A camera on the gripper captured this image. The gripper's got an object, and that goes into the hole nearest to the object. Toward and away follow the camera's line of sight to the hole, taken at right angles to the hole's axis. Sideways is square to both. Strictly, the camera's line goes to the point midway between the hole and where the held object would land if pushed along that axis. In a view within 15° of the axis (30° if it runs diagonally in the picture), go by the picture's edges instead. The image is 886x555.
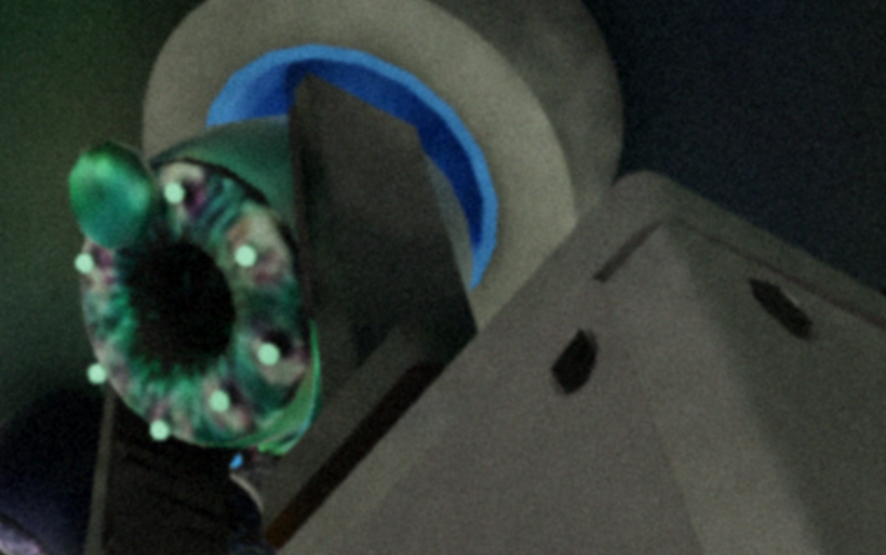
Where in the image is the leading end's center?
(352, 252)
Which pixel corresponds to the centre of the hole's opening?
(342, 193)
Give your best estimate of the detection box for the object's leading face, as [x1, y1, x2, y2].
[242, 114, 477, 386]
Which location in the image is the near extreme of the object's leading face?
(437, 159)
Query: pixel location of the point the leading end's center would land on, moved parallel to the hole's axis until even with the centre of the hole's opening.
(372, 225)
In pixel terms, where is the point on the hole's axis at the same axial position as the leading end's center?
(321, 219)
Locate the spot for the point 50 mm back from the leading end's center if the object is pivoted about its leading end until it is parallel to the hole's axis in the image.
(220, 430)
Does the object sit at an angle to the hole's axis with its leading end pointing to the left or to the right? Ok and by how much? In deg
Right, 19 degrees
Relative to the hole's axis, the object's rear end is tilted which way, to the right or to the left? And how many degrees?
Left, 19 degrees
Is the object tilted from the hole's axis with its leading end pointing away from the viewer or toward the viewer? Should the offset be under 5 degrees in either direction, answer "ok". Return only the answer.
Away
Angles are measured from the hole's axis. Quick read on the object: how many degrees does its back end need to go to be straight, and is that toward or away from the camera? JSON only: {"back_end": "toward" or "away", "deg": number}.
{"back_end": "away", "deg": 11}
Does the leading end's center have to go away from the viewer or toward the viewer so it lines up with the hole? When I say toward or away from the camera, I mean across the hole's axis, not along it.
Toward
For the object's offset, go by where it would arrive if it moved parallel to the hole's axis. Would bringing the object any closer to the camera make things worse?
No
